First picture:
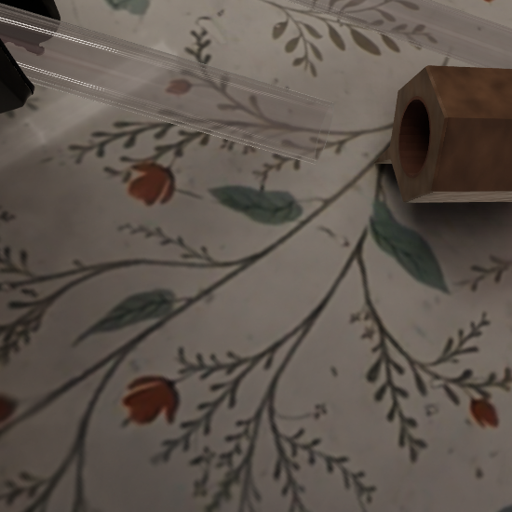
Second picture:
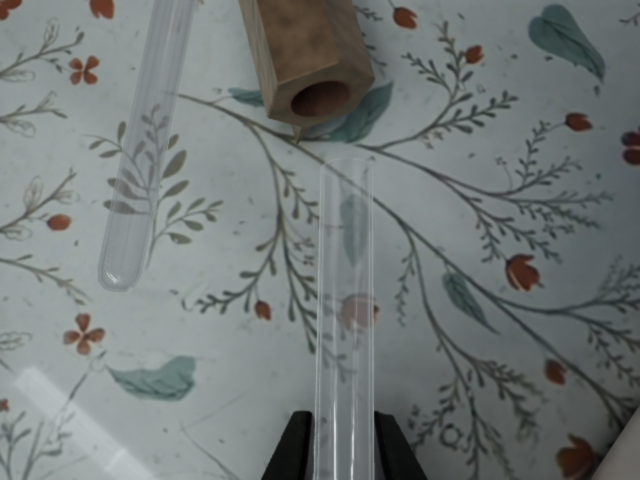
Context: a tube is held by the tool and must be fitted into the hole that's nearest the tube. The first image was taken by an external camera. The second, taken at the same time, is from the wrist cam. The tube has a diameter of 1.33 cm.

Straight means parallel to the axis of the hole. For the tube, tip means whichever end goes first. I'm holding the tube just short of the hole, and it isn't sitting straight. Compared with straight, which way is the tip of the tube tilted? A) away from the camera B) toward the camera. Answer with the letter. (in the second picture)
A

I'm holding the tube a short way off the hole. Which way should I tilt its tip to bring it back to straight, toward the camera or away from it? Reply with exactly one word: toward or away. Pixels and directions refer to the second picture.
toward

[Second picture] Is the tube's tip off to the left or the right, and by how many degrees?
The right, 14.9°

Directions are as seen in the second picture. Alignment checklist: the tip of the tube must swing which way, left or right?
left

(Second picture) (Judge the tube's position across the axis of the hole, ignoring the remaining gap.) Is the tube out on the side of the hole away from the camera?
No

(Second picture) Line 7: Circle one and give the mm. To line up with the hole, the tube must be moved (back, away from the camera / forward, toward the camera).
Back, away from the camera, 2.9 mm

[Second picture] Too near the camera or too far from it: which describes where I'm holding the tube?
Too near the camera.

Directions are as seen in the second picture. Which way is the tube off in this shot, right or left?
It's off to the right.

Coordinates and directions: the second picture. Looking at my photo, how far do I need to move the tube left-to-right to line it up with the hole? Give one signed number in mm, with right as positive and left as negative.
-1.9 mm
